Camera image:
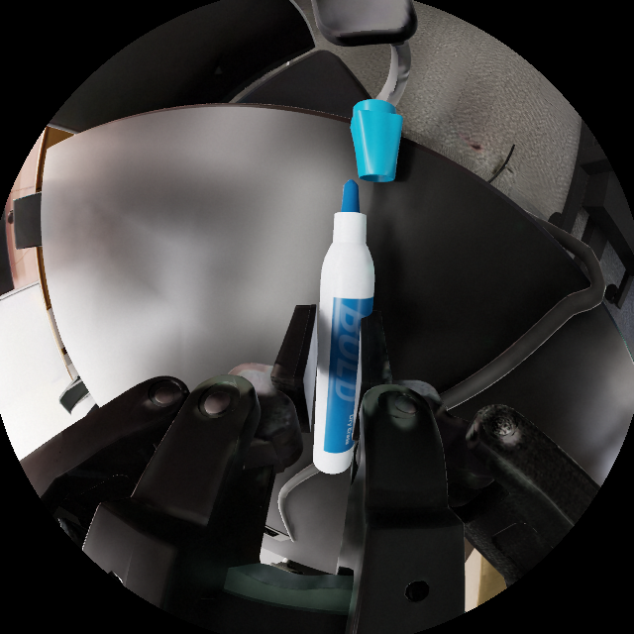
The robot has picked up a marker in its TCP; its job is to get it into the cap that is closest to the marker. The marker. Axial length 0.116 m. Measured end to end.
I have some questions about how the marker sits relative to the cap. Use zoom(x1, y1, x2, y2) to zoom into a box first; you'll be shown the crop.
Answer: zoom(280, 110, 440, 270)
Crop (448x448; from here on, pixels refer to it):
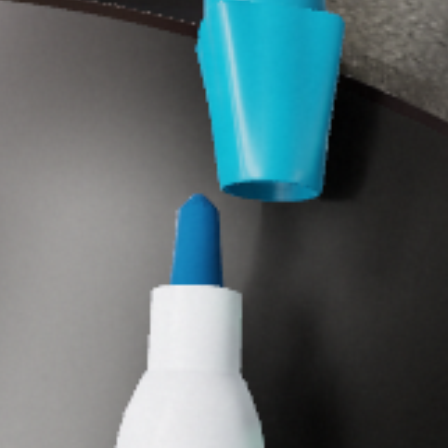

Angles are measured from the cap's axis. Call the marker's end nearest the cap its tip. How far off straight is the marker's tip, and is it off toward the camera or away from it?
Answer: 7°, away from the camera

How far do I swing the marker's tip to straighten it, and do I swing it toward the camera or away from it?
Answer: 7°, toward the camera

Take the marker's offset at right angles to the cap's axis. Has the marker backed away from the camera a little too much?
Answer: No

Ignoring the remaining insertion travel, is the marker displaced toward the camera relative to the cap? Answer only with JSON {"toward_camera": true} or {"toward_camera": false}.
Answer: {"toward_camera": true}

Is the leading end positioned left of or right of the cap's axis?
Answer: Left

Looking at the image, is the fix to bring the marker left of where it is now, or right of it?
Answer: The fix is to bring it right.
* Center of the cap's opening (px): [270, 191]
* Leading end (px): [198, 196]
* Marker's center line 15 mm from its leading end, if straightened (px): [197, 320]
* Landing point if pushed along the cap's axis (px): [198, 180]
